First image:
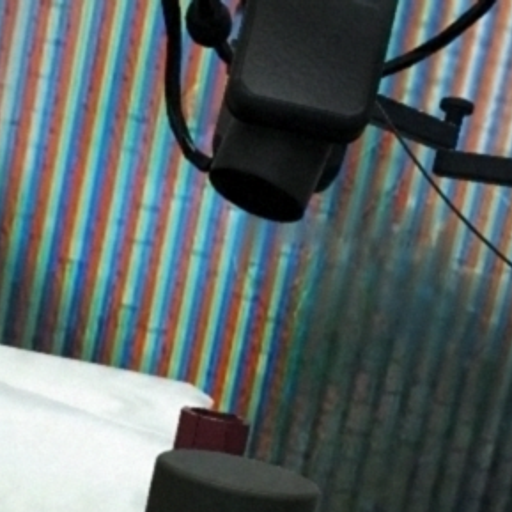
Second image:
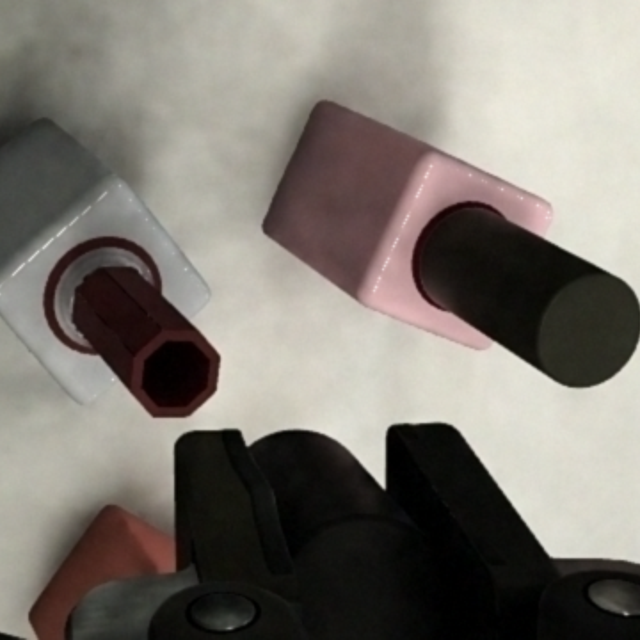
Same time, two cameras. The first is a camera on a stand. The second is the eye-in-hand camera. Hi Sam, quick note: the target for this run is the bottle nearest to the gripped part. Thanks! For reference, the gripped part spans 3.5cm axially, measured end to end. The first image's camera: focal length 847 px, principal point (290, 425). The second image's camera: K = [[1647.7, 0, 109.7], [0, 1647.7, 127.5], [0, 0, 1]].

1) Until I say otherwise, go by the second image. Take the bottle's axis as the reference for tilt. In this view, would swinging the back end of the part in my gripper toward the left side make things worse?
Yes

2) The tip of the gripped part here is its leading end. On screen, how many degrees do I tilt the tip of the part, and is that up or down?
10.9°, up

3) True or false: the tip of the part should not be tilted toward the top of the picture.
False

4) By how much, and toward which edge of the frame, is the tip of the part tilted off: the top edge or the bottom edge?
10.9° toward the bottom edge

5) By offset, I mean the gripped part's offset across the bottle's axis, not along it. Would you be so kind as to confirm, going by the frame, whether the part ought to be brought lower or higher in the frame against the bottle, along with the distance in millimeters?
Higher, 1.5 mm

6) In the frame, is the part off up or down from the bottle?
down

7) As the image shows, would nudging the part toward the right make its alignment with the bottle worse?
Yes

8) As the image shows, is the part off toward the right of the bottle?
Yes

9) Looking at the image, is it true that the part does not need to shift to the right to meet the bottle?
Yes
